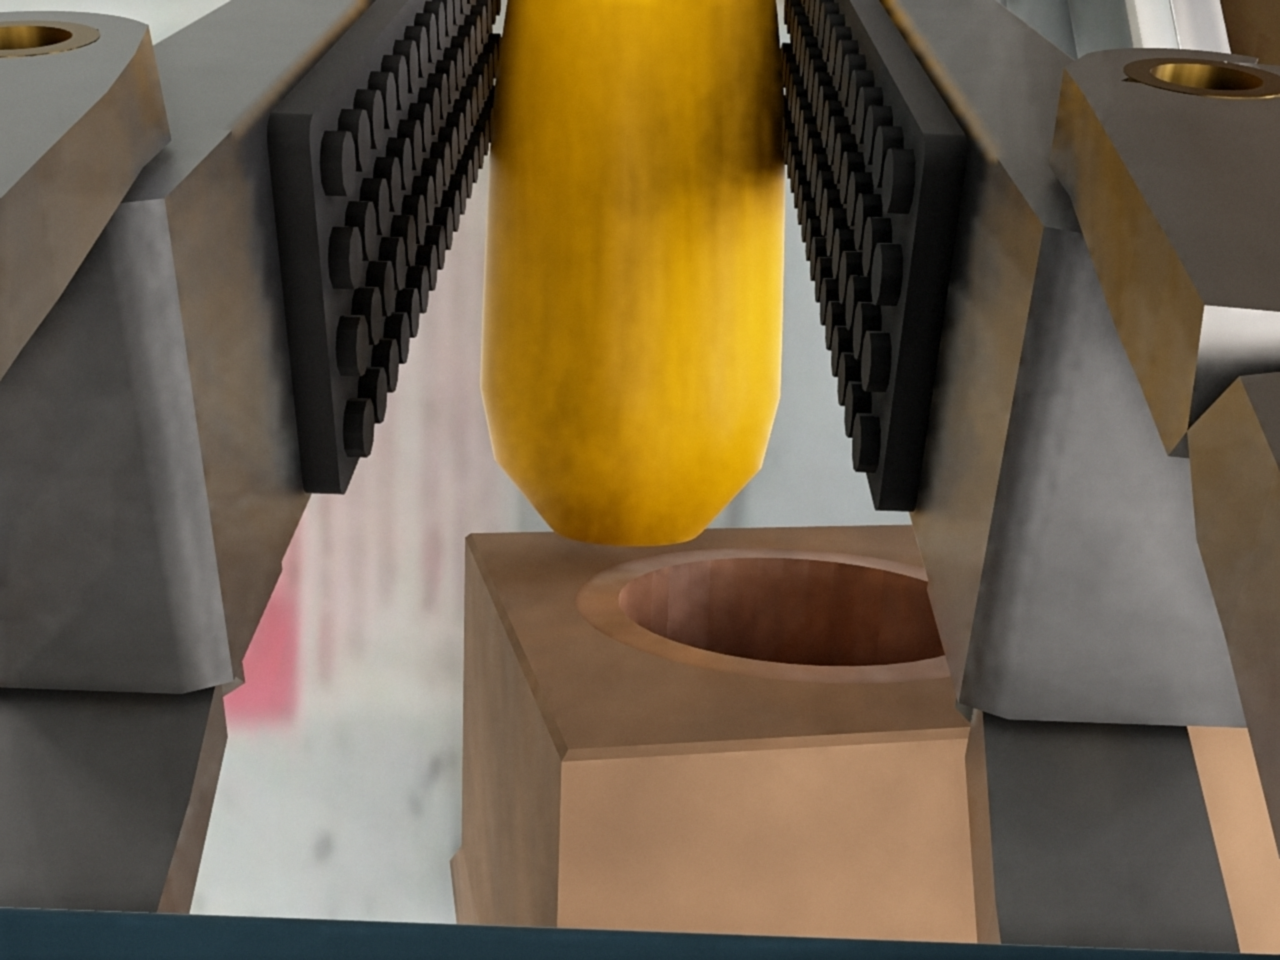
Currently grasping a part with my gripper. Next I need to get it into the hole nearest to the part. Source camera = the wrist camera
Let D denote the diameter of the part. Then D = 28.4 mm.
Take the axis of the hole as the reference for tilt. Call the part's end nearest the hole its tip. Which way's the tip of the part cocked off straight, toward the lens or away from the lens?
Toward
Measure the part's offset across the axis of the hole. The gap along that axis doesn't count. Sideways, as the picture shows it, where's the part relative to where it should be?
Too far left
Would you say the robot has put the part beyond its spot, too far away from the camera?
Yes
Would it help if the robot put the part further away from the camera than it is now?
No
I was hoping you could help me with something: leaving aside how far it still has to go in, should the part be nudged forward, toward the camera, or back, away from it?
forward
